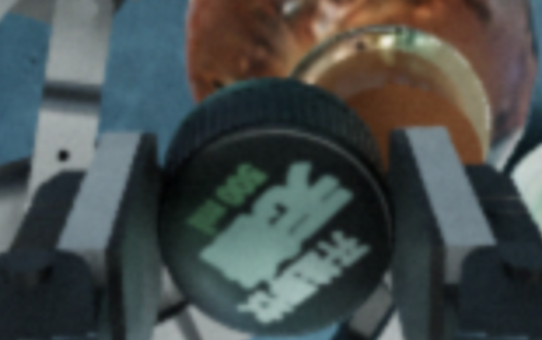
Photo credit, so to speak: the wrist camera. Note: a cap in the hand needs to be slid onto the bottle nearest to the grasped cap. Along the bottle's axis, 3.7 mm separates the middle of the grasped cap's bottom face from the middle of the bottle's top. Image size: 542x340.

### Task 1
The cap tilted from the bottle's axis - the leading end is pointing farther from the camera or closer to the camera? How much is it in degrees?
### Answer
0°
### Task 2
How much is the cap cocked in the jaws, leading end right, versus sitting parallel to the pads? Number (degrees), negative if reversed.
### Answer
0
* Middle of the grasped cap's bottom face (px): (272, 181)
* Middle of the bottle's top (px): (393, 169)
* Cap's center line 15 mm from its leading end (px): (273, 231)
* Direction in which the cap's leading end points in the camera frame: [0.05, -0.29, 0.96]
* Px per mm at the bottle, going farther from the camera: 6.6
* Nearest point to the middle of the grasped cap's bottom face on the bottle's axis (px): (396, 180)
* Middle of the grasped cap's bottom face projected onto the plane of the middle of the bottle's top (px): (272, 171)
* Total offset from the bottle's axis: 16.9 mm
